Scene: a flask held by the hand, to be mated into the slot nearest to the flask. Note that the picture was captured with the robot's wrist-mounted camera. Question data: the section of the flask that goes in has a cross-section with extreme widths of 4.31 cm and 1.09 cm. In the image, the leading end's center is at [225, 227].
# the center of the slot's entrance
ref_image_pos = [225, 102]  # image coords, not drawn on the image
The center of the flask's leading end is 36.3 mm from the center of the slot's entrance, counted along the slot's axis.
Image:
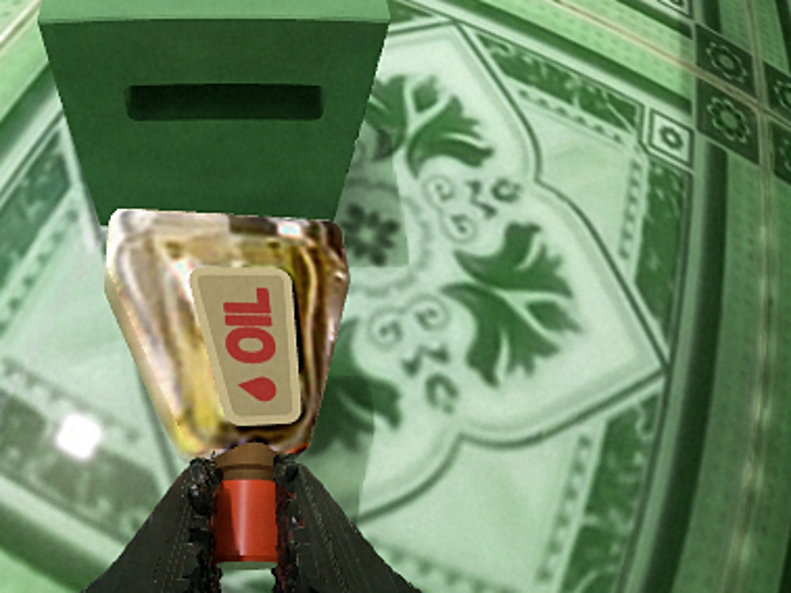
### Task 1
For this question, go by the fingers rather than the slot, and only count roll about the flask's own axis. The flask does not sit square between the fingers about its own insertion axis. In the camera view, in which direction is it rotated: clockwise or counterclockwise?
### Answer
Clockwise
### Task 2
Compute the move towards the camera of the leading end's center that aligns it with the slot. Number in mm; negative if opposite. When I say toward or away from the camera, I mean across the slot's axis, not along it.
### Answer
-7.9
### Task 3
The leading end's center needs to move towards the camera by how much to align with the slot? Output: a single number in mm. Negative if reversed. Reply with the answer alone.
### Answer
-7.9
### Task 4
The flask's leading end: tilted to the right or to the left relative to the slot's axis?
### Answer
left
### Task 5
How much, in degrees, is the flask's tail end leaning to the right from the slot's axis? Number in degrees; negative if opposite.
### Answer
4.0
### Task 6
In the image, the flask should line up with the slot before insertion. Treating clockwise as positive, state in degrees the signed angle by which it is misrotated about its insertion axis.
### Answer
+11.3°
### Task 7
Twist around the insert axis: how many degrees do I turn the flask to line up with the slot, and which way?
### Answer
11.3°, counterclockwise
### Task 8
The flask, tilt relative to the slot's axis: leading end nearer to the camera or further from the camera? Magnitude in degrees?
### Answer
further, 6.8°
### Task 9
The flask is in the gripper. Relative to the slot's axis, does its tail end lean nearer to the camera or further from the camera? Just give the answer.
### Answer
nearer
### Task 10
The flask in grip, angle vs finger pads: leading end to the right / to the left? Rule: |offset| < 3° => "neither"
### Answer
left
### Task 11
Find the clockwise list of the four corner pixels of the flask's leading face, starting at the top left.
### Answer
[111, 203], [341, 216], [324, 248], [108, 238]
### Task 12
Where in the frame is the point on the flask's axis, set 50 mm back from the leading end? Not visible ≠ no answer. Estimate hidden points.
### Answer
[253, 500]
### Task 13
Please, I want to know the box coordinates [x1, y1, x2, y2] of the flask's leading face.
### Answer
[108, 203, 341, 248]
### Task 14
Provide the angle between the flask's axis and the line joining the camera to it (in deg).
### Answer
54.2°
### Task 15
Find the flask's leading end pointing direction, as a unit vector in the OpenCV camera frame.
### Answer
[-0.11, -0.83, 0.55]
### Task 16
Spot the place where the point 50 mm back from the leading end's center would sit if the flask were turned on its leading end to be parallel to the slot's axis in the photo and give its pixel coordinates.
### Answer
[229, 507]
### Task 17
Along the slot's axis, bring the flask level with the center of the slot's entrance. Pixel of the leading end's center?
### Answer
[224, 78]
